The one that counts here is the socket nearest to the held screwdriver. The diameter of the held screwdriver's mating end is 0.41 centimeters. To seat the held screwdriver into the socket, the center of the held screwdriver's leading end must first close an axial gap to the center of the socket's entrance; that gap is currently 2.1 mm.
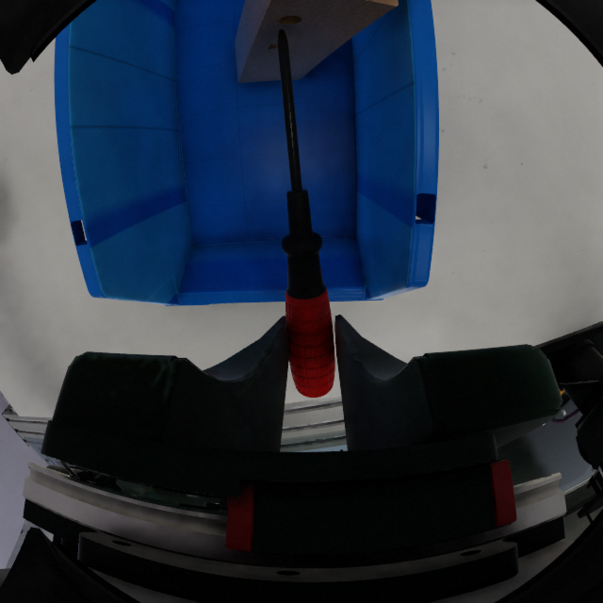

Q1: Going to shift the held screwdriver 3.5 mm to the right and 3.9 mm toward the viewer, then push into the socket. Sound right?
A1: Yes. It's already straight, so go ahead.

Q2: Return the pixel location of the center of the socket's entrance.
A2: (290, 20)

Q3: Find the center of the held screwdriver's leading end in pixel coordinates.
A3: (281, 29)

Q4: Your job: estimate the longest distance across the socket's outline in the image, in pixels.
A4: 23

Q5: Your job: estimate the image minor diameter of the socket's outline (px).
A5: 9

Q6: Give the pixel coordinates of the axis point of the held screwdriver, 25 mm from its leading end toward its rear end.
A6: (287, 89)

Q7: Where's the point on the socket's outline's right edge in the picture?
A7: (302, 19)

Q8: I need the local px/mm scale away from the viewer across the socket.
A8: 1.0

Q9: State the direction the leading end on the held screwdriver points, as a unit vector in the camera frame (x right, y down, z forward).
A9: [-0.09, -0.87, -0.48]

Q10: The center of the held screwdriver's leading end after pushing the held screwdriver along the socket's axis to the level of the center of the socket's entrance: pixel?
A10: (280, 25)
